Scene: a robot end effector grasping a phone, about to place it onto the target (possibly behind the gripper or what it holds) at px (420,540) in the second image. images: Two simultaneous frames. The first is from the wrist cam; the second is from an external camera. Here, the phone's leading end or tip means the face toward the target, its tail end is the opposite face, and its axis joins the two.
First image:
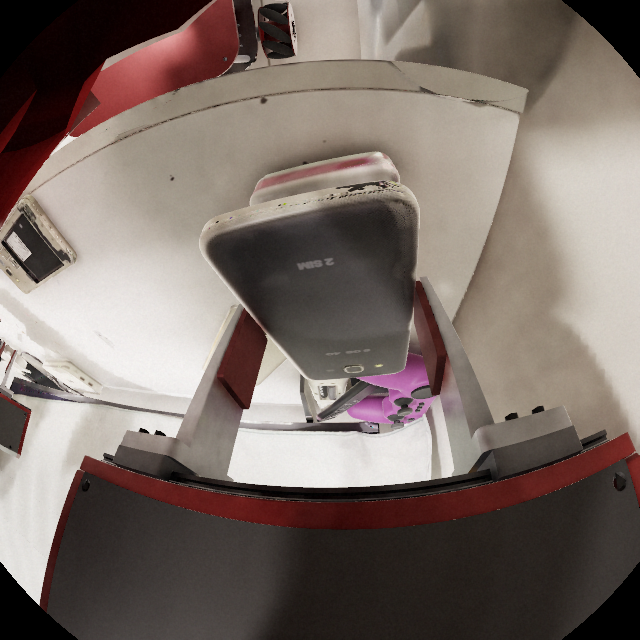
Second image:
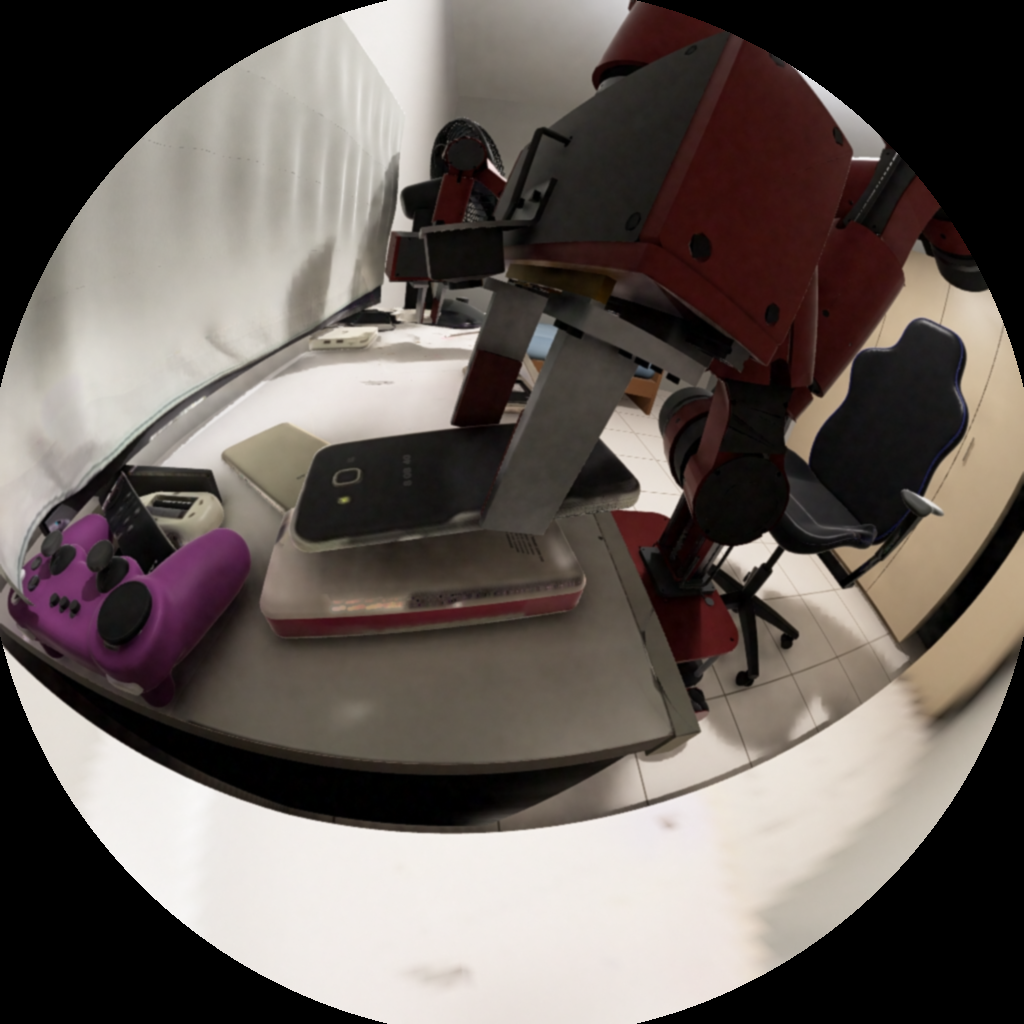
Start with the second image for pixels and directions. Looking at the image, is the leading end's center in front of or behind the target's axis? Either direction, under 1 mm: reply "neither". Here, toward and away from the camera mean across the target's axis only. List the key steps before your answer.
The second image: leading end at (462, 478), target at (420, 540)
The first image: leading end at (337, 316), target at (348, 294)
Let g be the gap along the axis, d the offset away from the second image's camera, and s the offset to the right in the second image
s ≈ 18.9 mm
In the second image it looks 26.8 mm out along the axis: 0.73 g + 0.68 d - 0.05 s = 26.8
In the first image it looks -6.2 mm across the axis (right is positive): -1.0 d + 0.02 s = -6.2
Solving: g = 31.9 mm, d = 6.6 mm
Answer: Behind
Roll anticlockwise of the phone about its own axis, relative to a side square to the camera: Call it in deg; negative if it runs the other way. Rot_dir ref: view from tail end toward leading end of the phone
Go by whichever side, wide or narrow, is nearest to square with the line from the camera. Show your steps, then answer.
Across its leading end, its midline runs from (305, 499) to (609, 462)
Square to the camera, that would run from (309, 489) to (616, 471)
So it's rolled about 7° anticlockwise
Answer: 7
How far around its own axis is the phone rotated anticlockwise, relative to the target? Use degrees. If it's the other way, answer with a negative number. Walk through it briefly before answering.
Across its leading end, its midline runs from (305, 499) to (609, 462)
Matched to the target, that would run from (305, 501) to (608, 461)
So it's rolled about 1° clockwise
Answer: -1
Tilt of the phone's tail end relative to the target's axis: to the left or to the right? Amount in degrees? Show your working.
Leading end at (462, 478)
10 mm back along its center line: (461, 458)
If it were straight, that would be at (464, 458)
The difference has a component of 2.7 px to the left
At about 2.33 px/mm, that's 2.7 / 2.33 = 1.2 mm
Its tail end leans asin(1.2 / 10) = 7° that way, so its leading end points to the right
Answer: Left, 7°
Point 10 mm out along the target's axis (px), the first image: (349, 306)
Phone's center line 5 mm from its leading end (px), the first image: (337, 325)
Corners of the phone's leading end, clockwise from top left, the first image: (192, 221), (415, 174), (404, 362), (306, 371)
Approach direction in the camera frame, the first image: [0.02, -0.80, 0.60]
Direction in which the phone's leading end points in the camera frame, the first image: [0.00, -0.86, 0.51]
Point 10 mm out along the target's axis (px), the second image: (419, 524)
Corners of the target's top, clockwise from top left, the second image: (287, 505), (540, 493), (585, 576), (260, 603)
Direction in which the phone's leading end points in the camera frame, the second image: [-0.04, 0.77, 0.63]
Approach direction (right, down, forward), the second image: [-0.15, 0.78, 0.61]
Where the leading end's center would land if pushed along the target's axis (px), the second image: (458, 532)
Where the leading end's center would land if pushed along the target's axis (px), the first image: (336, 272)
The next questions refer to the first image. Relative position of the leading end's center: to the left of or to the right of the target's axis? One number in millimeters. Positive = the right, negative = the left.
-6.7
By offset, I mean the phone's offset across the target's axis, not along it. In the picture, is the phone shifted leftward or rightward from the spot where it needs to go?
It's shifted leftward.
